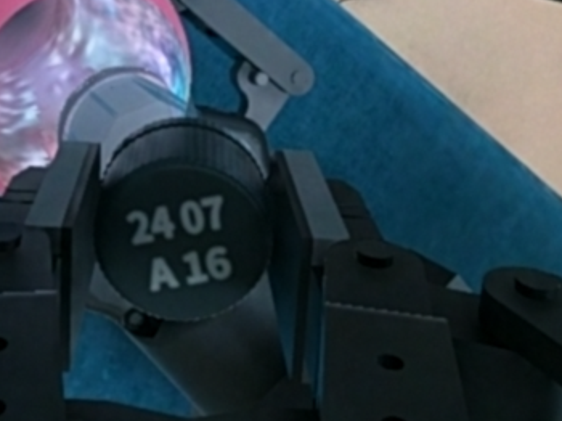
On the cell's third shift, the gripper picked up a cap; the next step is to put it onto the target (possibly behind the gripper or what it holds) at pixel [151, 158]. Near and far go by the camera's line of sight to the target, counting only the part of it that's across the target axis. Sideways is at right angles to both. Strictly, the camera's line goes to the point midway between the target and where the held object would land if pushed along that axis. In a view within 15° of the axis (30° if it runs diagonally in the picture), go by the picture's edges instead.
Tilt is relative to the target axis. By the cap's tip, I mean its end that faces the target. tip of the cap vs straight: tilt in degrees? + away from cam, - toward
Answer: +18°
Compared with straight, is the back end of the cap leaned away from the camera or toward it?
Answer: Toward the camera
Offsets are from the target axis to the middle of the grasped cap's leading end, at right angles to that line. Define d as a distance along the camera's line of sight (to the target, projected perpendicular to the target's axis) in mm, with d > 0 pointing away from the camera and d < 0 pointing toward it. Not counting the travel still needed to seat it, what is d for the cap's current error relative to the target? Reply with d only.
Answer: 6
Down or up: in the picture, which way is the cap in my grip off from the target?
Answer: down
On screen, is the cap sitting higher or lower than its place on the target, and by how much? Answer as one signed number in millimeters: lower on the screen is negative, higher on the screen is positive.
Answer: -1 mm
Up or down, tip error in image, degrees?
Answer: Up 19°
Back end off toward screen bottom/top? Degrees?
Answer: Toward screen bottom, 19°
